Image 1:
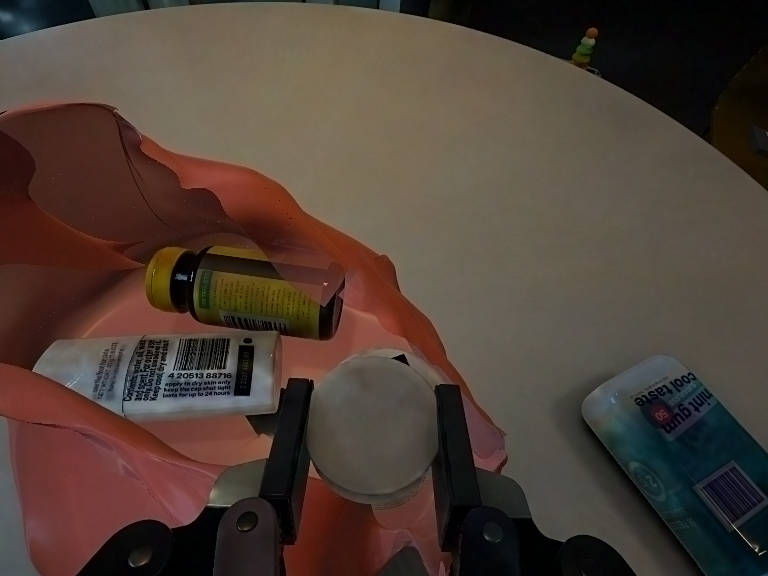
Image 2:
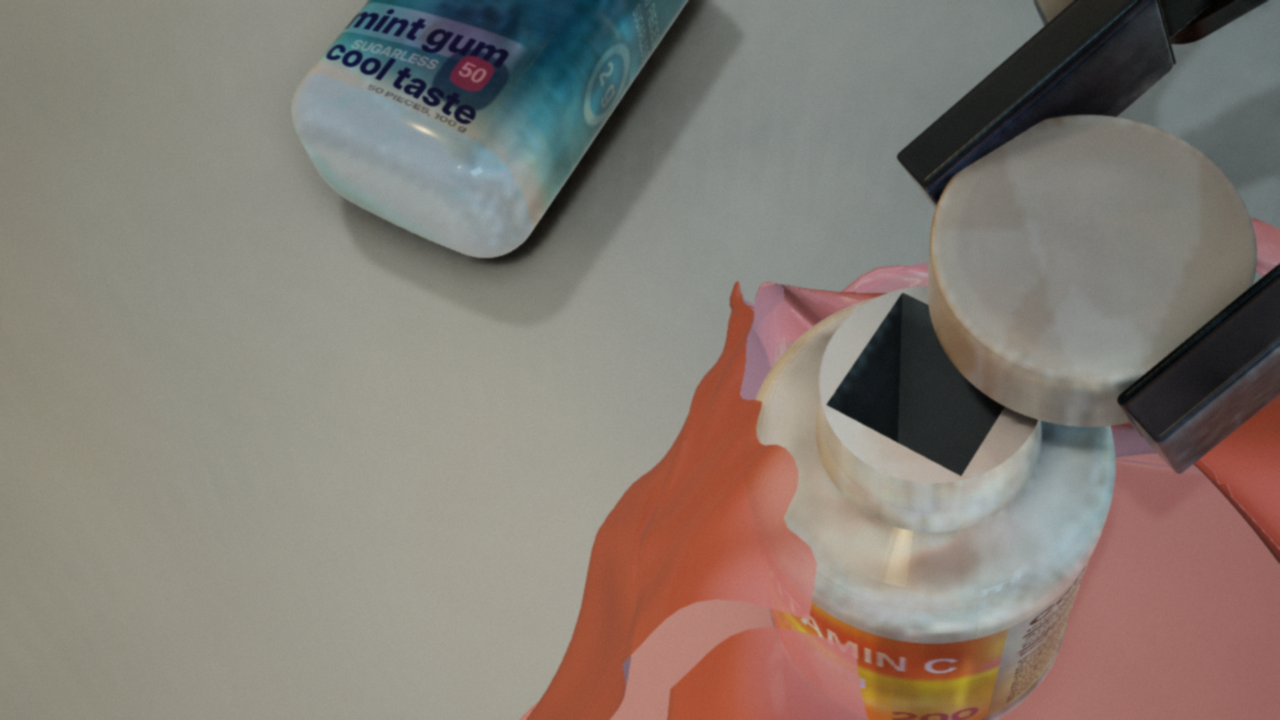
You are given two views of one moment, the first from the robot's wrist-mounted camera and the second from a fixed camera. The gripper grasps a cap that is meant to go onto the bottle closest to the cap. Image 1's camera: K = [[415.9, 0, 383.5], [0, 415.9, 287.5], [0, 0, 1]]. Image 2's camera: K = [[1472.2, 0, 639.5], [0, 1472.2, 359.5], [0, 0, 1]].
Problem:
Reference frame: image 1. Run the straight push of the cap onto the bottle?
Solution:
Not yet. Shift the cap 3.3 mm right and 19.9 mm to the far side. Then push it straight on.
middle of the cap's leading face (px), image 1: (372, 432)
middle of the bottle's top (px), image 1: (389, 387)
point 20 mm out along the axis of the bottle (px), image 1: (392, 363)
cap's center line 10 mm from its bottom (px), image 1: (373, 421)
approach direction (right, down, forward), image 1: [-0.05, 0.58, 0.81]
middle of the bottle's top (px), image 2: (930, 381)
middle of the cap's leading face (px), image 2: (1079, 291)
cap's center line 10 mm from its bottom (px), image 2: (1088, 252)
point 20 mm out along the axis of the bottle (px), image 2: (935, 308)
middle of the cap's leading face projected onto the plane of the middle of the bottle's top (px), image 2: (1068, 337)
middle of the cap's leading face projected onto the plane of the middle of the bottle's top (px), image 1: (371, 443)
